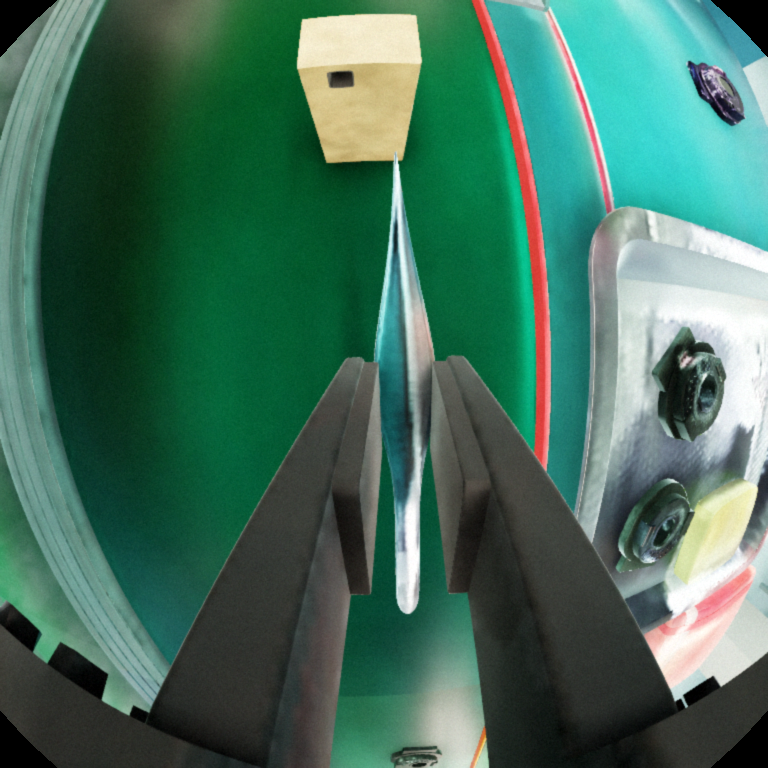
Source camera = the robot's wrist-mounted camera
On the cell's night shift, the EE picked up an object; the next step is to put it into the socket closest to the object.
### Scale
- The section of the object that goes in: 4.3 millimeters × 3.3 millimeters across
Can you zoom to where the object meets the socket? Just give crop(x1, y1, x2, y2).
crop(260, 0, 550, 290)
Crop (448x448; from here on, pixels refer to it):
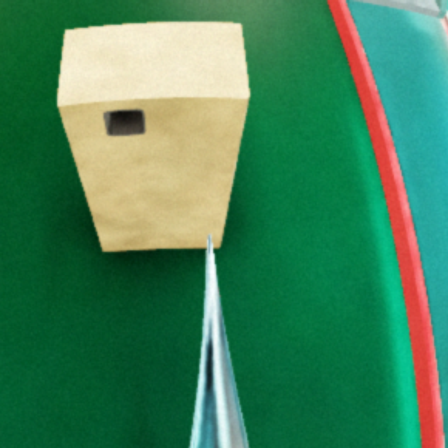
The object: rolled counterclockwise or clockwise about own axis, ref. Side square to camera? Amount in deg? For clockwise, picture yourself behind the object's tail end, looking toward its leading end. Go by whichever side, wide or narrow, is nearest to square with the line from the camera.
clockwise, 5.1°
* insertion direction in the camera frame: [-0.03, -0.98, -0.18]
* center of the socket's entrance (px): (125, 123)
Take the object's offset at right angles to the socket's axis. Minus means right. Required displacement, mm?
12.7 mm
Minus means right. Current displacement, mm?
-12.7 mm
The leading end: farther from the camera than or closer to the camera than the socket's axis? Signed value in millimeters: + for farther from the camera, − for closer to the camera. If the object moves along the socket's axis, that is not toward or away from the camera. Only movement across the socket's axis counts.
-3.8
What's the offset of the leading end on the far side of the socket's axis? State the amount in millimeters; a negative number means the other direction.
-3.8
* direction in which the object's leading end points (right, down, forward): [-0.04, -0.98, -0.21]
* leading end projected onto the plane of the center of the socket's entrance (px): (202, 107)
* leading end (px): (208, 238)
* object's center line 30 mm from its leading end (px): (218, 432)
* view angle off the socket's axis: 50.2°
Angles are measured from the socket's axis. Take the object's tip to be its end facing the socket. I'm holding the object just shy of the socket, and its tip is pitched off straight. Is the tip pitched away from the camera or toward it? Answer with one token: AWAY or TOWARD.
TOWARD
